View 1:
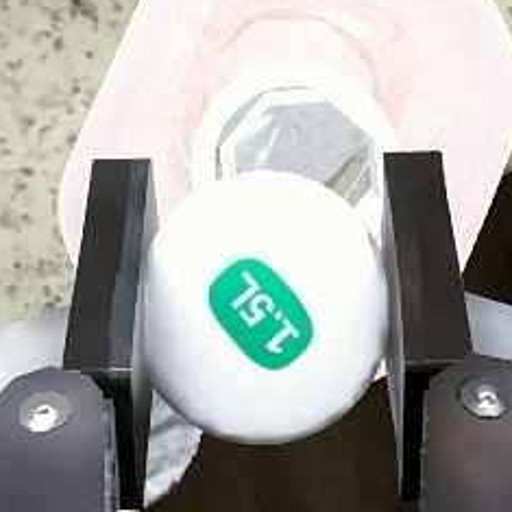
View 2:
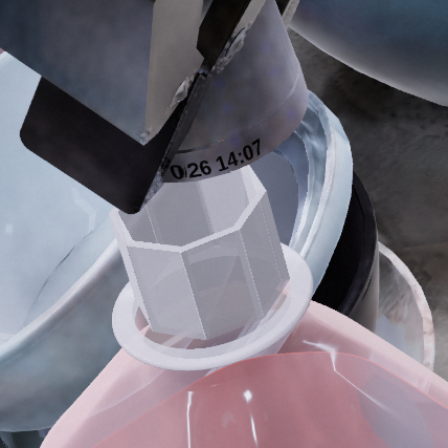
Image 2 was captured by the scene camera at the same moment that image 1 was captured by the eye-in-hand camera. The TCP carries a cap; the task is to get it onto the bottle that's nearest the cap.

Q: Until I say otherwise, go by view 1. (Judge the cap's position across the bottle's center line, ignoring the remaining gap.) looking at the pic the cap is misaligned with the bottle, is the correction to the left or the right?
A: to the right

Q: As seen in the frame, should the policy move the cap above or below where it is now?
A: Above

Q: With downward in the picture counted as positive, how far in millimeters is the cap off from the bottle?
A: +13.2 mm

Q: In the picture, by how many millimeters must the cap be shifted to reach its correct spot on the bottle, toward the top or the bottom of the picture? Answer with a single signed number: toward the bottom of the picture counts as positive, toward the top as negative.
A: -13.2 mm

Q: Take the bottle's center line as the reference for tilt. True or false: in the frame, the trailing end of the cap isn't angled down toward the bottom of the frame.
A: True

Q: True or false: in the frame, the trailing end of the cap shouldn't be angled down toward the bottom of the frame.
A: False

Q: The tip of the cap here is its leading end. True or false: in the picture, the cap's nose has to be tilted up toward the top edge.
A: True
